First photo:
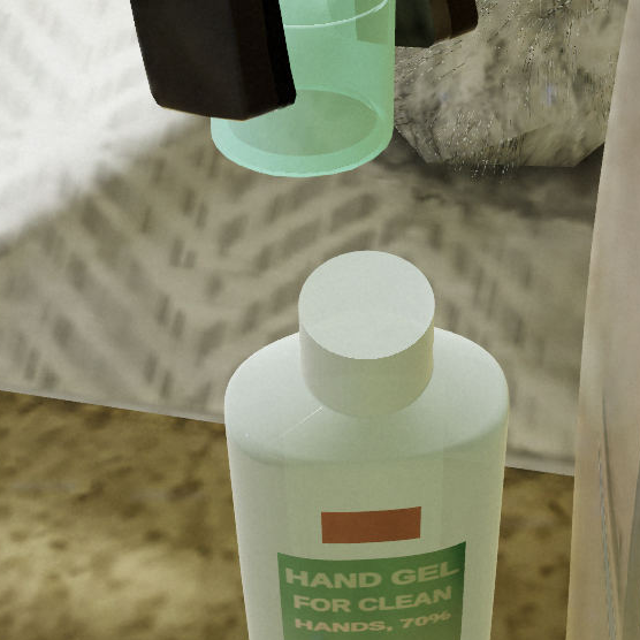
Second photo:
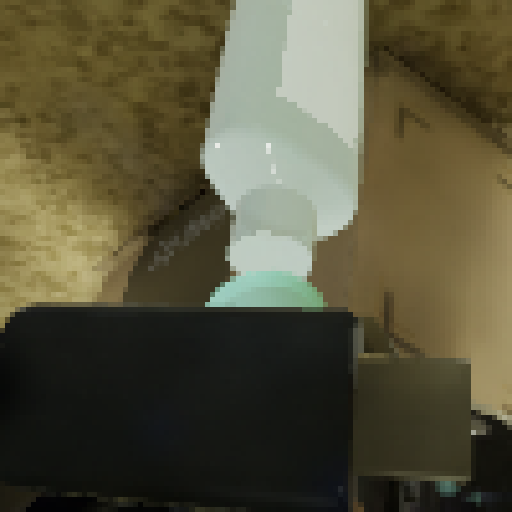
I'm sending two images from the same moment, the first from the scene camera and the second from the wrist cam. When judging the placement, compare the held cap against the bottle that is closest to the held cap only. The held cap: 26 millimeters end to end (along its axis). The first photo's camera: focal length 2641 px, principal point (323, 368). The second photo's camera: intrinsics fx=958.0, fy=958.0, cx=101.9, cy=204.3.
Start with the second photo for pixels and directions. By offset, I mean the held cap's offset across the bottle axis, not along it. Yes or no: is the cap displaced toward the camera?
Yes

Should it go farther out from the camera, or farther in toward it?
Farther out from the camera, 12.0 mm.

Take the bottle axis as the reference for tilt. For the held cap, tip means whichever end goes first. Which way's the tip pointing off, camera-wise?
Away from the camera.

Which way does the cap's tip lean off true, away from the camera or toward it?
Away
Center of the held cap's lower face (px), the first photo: (302, 131)
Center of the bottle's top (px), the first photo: (366, 303)
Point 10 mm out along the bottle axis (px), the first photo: (365, 256)
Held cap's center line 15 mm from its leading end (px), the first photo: (301, 24)
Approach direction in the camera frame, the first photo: [0.02, 0.58, 0.81]
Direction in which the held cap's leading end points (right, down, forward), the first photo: [0.00, 0.81, 0.59]
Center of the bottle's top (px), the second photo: (269, 260)
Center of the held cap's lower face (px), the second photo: (263, 317)
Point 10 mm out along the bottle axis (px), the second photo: (264, 298)
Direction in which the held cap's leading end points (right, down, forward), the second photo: [0.00, -0.57, 0.82]
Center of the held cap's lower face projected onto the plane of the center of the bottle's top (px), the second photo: (275, 222)
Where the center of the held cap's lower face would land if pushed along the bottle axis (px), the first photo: (307, 248)

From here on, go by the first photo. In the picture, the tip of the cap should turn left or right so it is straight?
right

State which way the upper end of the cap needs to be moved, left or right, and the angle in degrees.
Left, 2 degrees

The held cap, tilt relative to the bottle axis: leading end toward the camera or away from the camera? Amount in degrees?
Toward, 19°

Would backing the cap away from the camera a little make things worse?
Yes

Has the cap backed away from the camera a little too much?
Yes
